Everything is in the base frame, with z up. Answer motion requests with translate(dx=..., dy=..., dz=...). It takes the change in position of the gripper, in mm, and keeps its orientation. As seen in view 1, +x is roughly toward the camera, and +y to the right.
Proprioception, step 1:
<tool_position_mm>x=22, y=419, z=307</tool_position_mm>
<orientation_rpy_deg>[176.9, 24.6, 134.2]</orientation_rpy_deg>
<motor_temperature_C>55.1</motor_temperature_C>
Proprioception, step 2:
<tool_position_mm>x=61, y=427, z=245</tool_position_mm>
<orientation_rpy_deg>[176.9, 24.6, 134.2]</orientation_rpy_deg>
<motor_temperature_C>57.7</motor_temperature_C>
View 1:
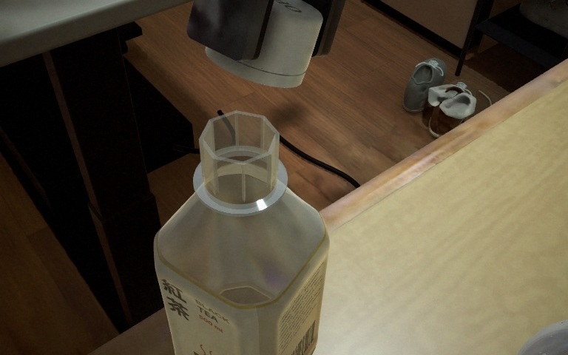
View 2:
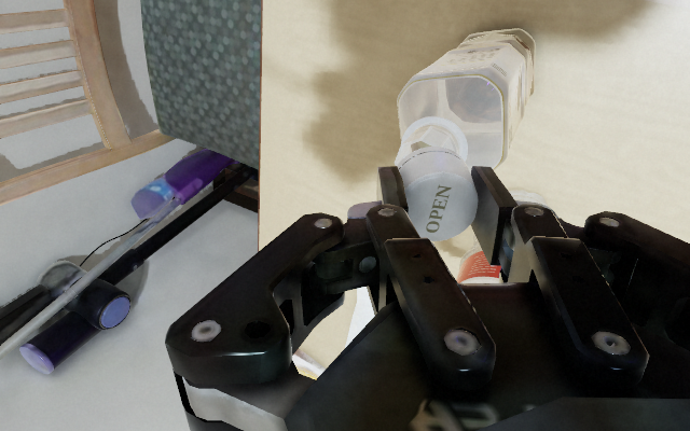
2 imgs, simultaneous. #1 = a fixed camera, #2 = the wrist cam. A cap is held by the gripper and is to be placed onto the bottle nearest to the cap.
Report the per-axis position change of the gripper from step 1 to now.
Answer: x=39, y=8, z=-62
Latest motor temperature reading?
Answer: 57.7 C
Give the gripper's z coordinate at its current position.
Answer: 245 mm
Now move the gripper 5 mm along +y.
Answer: translate(dx=0, dy=5, dz=0)
